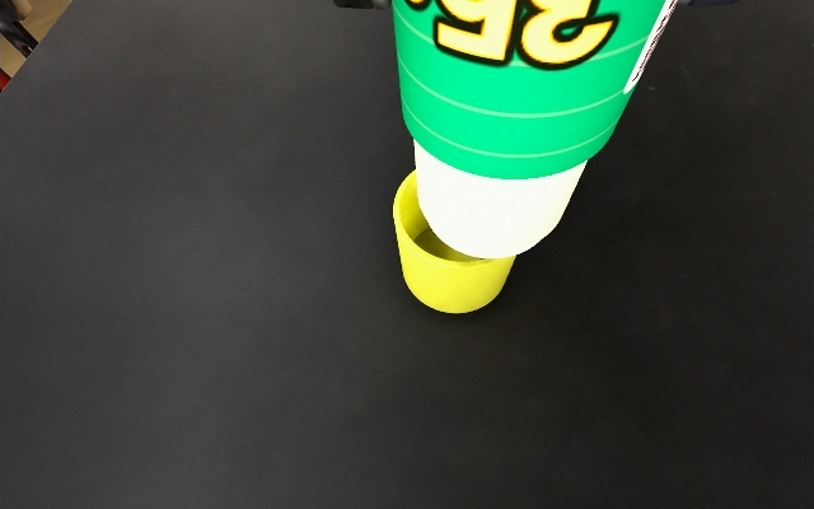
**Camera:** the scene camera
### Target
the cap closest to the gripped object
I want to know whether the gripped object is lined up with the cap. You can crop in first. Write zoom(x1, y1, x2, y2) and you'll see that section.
zoom(260, 0, 720, 460)
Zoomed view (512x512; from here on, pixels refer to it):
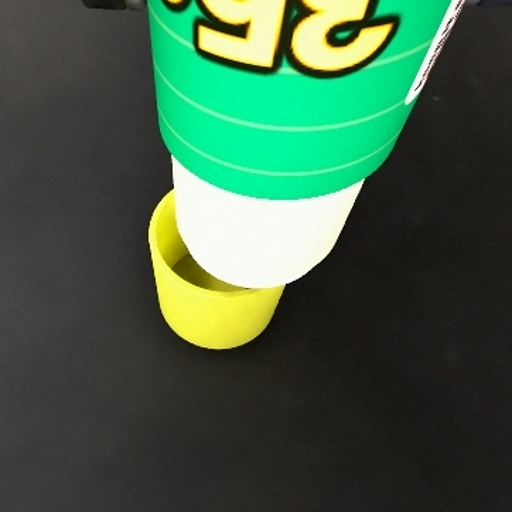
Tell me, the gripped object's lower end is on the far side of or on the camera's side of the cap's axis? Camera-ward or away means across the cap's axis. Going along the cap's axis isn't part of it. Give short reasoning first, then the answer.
Lower end at (253, 229), cap at (224, 230)
Gap along the axis ≈ 8.9 mm
Pushed straight in, it lands at (247, 256)
Its miss has a component of 21.7 px towards the camera
Scale that way ≈ 4.23 px/mm
Offset = 21.7 / 4.23 = 5.1 mm
Final answer: Camera's side
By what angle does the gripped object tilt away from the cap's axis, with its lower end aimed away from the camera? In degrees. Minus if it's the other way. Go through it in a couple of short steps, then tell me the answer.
Lower end at (253, 229)
30 mm back along its center line: (281, 72)
If it were straight, that would be at (286, 78)
The difference has a component of 6.1 px away from the camera
At about 5.66 px/mm, that's 6.1 / 5.66 = 1.1 mm
Its top leans asin(1.1 / 30) = 2° that way, so its lower end points towards the camera
Final answer: -2
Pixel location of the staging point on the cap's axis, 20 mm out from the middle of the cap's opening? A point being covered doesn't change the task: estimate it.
(232, 158)
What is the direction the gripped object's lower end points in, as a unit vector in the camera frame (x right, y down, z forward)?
[0.07, 0.50, 0.86]
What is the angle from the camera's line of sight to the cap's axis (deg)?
35 degrees
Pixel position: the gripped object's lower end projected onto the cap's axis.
(227, 202)
